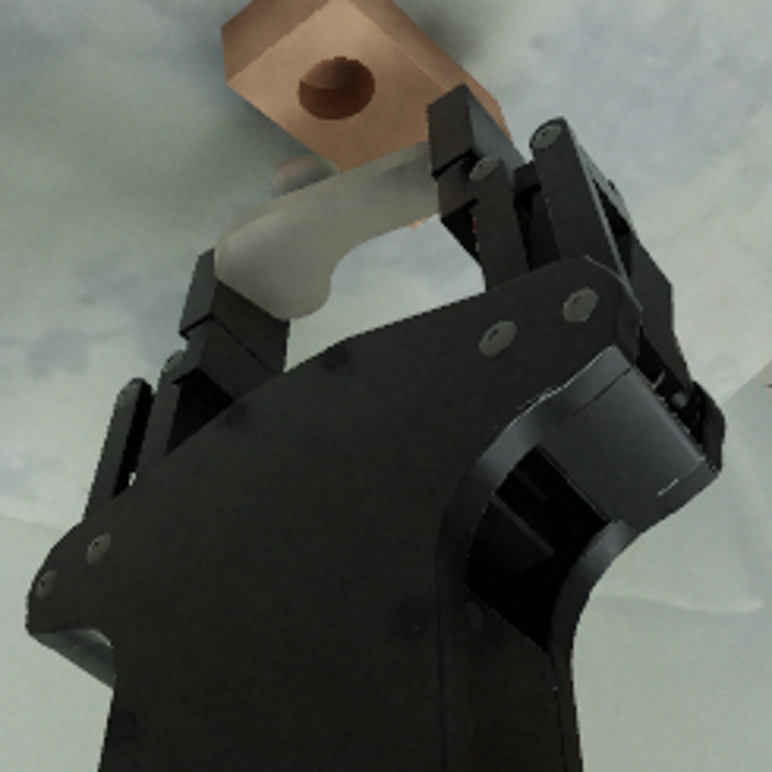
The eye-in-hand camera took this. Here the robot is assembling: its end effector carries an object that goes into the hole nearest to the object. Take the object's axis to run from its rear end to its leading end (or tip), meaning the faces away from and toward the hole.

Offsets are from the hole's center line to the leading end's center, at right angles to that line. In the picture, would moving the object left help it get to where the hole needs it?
No
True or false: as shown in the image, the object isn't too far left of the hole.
False
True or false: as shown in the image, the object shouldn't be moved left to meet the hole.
True
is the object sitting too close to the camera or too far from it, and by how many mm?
too far from the camera, 3 mm
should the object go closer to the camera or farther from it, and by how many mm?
closer to the camera, 3 mm
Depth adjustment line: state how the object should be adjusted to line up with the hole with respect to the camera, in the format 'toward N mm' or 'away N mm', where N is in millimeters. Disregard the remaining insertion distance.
toward 3 mm
